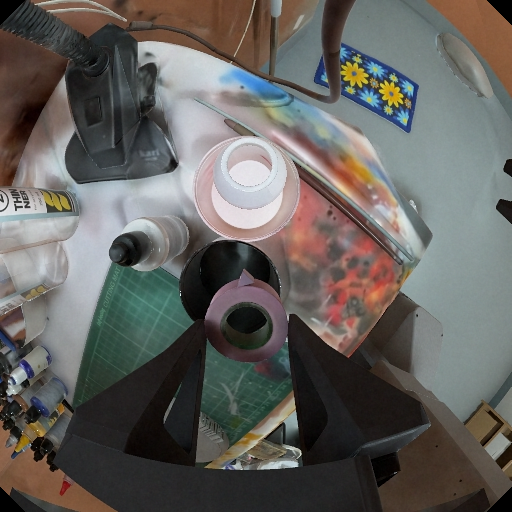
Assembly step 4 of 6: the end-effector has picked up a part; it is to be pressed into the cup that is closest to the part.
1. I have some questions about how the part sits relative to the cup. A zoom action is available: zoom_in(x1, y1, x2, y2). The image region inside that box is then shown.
zoom_in(120, 220, 330, 430)
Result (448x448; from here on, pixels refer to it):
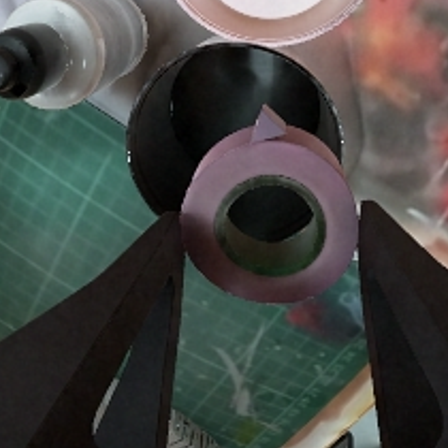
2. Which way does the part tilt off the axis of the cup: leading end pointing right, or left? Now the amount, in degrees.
right, 1°
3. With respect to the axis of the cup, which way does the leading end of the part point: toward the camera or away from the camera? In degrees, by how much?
away, 6°
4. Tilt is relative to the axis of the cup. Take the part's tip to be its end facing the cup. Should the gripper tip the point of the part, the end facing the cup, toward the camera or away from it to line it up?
Toward the camera
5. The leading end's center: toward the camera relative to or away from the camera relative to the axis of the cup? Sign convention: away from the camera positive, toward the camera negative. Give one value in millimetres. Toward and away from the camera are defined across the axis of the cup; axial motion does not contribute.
+6.0
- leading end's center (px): (269, 201)
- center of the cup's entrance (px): (233, 153)
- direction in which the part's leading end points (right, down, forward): [-0.03, -0.09, 1.00]
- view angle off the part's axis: 19°
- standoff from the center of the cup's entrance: 16.8 mm
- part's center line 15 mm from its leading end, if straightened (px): (269, 228)
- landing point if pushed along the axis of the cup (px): (270, 177)
